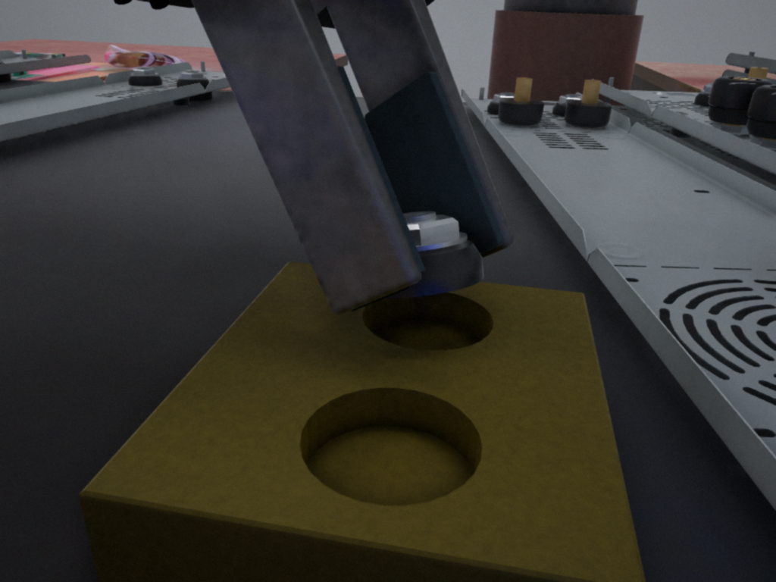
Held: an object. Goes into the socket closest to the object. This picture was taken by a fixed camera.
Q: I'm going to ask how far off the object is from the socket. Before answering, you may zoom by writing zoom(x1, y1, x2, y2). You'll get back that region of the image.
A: zoom(250, 150, 580, 480)
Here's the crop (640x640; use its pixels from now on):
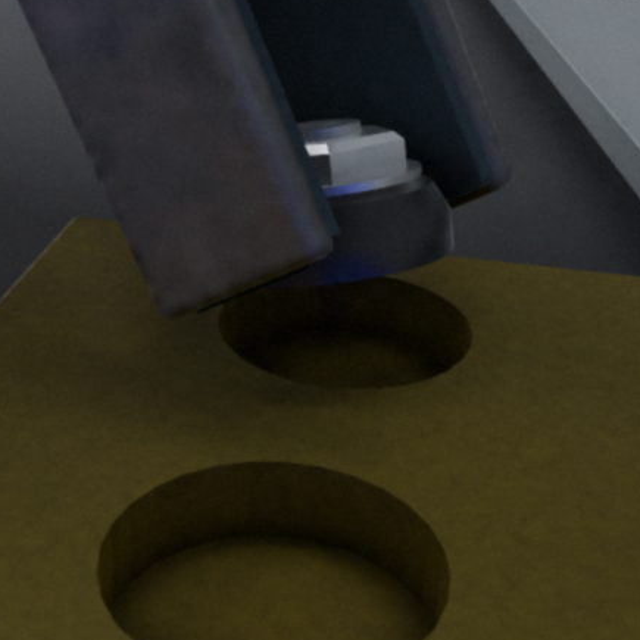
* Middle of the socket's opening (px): [344, 324]
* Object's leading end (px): [323, 257]
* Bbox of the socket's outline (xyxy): [218, 270, 471, 388]
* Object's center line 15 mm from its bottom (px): [309, 126]
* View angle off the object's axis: 79°
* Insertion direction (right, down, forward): [-0.03, 0.90, 0.42]
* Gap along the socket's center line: 11 mm
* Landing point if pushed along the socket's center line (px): [318, 338]

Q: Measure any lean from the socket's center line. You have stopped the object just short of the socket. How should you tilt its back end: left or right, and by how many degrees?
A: Right, 9°

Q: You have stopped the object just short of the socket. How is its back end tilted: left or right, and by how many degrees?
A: Left, 9°

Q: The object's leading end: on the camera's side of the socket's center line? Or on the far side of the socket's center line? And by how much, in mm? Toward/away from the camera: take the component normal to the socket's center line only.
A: Camera's side, 4 mm

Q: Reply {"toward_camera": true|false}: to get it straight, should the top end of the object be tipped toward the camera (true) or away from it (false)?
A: {"toward_camera": true}

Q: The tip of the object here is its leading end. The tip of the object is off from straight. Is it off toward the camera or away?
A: toward
